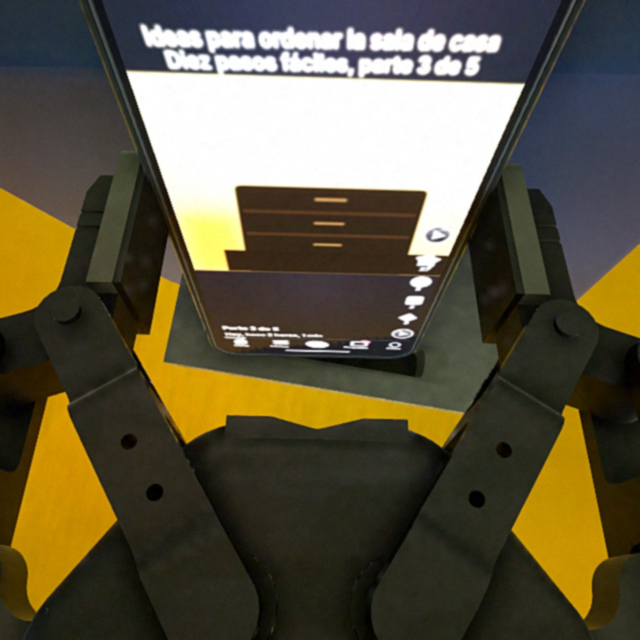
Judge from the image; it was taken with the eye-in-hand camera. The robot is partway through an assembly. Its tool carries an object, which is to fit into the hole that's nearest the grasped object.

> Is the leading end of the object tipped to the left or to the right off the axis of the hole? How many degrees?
1° left
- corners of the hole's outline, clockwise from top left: (232, 316), (426, 349), (422, 378), (226, 345)
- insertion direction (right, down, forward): [-0.02, 0.16, 0.99]
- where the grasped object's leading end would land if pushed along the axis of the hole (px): (313, 347)
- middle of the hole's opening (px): (326, 347)
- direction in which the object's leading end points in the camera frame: [-0.03, 0.45, 0.89]
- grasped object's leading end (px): (313, 346)
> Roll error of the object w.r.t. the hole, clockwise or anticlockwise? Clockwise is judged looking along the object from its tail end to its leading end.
anticlockwise
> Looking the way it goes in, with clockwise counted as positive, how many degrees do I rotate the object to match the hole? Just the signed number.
+8
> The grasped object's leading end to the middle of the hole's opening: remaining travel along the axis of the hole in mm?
Hard to tell when looking along the axis: probably 0 to 18 mm. A side view would settle it.
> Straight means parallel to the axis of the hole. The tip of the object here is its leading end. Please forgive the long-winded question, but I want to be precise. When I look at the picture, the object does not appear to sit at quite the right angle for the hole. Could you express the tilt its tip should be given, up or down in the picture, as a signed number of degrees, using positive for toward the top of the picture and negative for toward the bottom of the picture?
+18°
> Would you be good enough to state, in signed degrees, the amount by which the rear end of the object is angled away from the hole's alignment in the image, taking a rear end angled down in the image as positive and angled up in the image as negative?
-18°
